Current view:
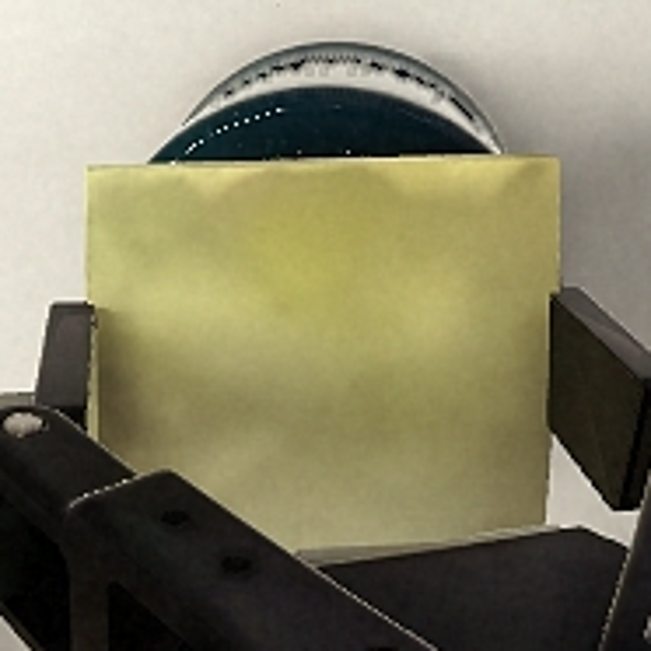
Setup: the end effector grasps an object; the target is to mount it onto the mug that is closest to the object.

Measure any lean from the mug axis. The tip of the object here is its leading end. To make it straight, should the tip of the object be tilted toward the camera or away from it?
The tip should be tilted 12° toward the camera.
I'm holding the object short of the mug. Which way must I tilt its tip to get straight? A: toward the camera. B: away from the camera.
A
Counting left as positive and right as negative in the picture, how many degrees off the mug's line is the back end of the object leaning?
-11°
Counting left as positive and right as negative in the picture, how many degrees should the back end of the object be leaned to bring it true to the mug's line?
11°
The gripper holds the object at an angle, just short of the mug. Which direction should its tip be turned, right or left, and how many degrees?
Right, 11 degrees
